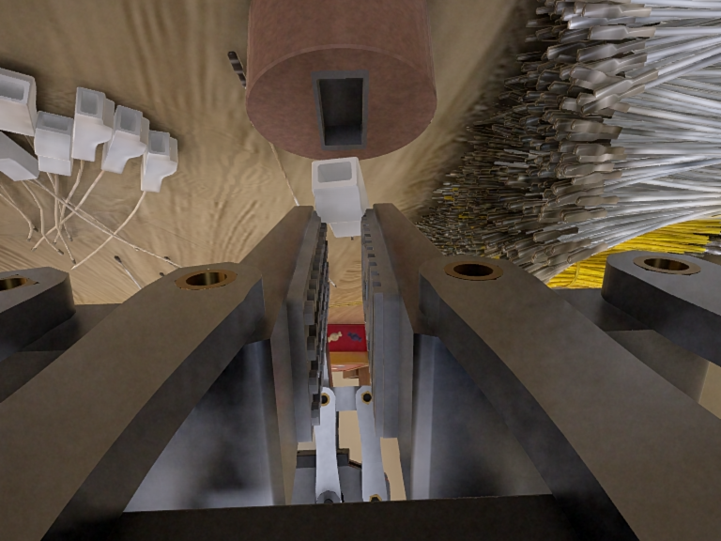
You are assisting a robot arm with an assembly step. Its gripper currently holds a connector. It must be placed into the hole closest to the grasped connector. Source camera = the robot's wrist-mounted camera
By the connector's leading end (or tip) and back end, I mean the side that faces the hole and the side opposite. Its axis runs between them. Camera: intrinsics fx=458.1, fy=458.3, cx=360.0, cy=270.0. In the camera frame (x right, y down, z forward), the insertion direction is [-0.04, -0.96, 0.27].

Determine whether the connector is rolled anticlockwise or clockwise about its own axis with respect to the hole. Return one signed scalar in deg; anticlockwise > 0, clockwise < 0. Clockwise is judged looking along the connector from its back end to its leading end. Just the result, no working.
8

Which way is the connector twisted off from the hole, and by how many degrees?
Counterclockwise, 8°

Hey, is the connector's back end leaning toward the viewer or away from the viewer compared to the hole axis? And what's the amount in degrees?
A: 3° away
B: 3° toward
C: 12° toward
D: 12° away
B

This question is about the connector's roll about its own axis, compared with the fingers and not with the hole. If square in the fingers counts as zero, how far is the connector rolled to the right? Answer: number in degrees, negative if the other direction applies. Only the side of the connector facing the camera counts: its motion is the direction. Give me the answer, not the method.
-8

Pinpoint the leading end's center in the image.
(344, 188)

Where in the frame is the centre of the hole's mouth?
(342, 115)

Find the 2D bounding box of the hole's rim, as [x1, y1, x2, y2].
[316, 77, 364, 145]

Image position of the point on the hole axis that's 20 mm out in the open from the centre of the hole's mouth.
(344, 189)

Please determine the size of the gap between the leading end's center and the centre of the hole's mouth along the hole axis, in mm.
19 mm

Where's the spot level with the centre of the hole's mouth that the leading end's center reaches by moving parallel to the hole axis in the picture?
(342, 116)

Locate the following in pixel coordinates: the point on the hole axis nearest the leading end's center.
(344, 187)
